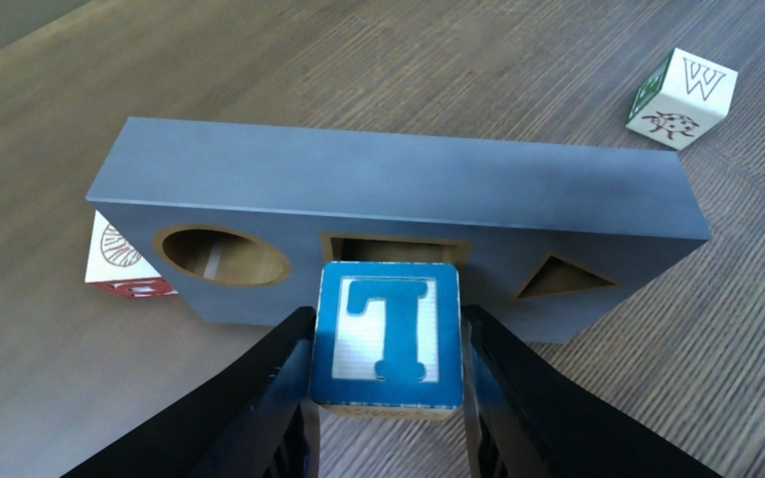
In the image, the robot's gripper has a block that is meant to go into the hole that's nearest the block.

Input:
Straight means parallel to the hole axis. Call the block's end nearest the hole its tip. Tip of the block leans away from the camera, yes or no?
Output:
No

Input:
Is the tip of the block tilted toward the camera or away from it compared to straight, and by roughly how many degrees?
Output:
Toward the camera, 3°

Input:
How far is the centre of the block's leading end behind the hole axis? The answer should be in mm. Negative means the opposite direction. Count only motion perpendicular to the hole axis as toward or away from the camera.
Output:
-4.1

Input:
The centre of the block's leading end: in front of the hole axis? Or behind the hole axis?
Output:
in front

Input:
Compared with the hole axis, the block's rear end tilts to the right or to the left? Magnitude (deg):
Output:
right, 1°

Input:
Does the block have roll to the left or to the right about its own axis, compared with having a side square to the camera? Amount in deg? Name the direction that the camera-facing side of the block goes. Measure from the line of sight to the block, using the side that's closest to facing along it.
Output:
left, 2°

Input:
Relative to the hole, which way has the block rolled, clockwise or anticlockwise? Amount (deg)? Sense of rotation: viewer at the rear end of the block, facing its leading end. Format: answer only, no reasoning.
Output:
anticlockwise, 5°

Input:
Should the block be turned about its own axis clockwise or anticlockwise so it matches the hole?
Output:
clockwise

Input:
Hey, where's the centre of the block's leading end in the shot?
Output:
[391, 285]

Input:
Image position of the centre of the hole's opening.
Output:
[392, 270]

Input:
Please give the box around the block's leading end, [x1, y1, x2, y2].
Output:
[324, 260, 456, 305]

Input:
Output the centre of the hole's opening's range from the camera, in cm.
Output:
11.1 cm

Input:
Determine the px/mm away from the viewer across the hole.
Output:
1.7

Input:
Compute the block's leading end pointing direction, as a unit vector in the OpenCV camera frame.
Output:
[0.04, -0.88, 0.47]

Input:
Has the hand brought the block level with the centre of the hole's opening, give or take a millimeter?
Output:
no

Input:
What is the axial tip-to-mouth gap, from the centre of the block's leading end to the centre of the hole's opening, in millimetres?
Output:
6.4 mm

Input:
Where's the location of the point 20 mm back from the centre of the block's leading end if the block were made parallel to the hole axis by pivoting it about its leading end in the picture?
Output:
[388, 364]

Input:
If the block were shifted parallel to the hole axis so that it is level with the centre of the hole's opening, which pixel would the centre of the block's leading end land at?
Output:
[392, 263]

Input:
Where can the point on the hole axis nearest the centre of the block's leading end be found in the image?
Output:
[391, 292]
